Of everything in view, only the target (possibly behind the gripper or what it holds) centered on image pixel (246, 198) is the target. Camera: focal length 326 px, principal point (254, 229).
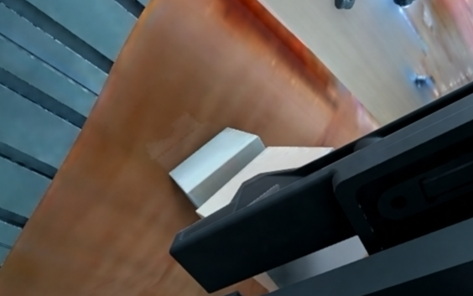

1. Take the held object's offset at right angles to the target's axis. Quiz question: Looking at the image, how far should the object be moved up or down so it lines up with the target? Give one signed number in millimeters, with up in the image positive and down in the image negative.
+3.8 mm
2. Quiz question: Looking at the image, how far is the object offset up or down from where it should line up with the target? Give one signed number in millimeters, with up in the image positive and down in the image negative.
-3.8 mm
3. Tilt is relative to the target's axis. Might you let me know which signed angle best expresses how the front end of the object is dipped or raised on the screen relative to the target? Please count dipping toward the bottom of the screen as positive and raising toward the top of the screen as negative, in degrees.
+8°
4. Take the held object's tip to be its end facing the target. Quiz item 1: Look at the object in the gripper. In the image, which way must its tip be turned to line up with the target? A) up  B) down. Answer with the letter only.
A
